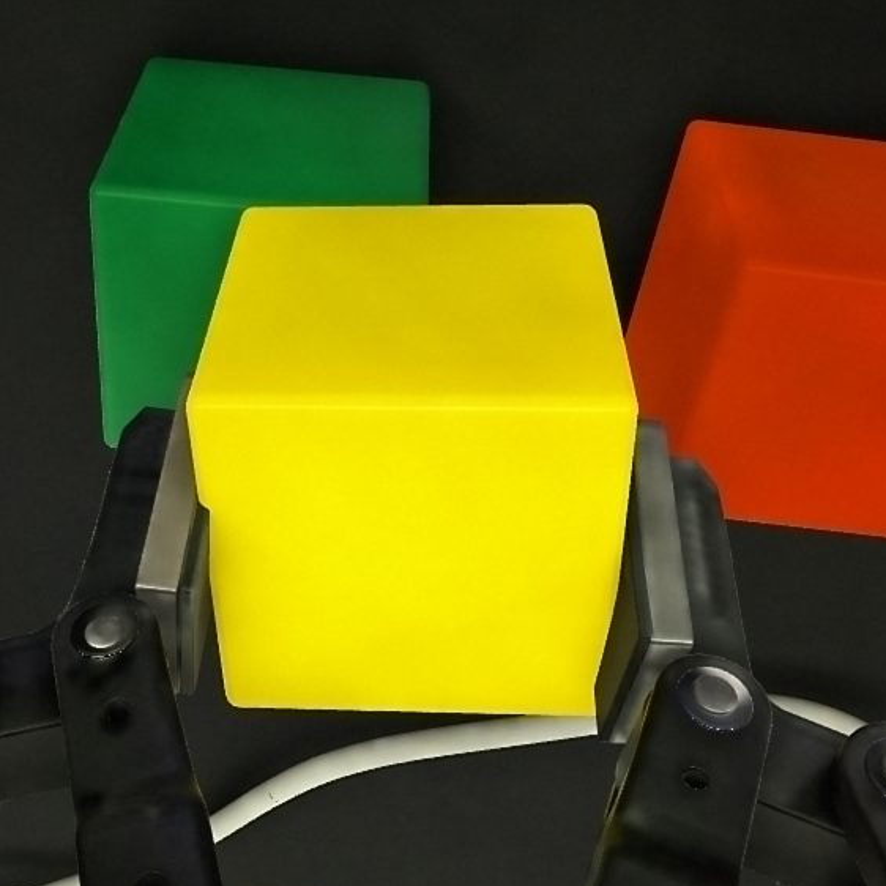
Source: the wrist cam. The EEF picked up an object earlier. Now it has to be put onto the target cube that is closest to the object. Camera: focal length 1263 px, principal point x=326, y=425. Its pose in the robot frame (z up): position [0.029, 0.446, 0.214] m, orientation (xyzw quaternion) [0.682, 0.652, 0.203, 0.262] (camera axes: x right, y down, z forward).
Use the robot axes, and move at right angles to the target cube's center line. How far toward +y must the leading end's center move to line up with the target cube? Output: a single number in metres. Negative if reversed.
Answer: -0.0259
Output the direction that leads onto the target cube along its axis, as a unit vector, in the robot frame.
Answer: [0.00, 0.00, -1.00]
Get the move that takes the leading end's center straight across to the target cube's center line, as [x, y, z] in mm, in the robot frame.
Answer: [1.2, -25.9, 0.0]
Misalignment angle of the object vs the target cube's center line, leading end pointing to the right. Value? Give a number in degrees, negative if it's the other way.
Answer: 1
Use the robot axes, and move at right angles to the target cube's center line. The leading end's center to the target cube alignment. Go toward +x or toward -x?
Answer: +x
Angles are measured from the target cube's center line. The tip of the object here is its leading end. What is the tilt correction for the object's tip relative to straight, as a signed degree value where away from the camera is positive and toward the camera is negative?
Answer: -3°
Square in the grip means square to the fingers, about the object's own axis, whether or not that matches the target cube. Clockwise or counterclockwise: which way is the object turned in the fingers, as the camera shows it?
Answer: counterclockwise
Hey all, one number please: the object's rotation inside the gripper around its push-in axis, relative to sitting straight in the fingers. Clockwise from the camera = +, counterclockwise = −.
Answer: -7°
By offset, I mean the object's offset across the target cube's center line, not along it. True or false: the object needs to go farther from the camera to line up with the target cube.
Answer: True
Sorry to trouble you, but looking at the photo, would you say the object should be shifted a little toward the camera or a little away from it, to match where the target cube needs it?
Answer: away
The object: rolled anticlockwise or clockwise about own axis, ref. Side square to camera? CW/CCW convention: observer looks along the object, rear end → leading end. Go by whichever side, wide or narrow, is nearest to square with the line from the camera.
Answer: Anticlockwise
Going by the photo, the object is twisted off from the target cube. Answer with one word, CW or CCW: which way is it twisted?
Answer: CCW
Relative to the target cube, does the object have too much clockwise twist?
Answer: No.
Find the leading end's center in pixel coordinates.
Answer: x=418, y=351
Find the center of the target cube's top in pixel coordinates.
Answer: x=252, y=344
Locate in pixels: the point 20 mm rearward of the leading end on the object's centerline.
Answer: x=415, y=428
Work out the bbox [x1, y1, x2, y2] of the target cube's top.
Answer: [86, 187, 429, 479]
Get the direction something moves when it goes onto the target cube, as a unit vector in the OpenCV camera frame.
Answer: [0.07, -0.62, 0.78]
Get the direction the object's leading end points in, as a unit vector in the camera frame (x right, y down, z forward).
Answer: [0.08, -0.58, 0.81]
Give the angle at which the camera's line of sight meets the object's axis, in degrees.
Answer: 32
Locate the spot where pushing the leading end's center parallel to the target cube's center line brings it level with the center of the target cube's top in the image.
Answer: x=418, y=335
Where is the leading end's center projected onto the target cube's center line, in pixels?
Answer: x=249, y=361
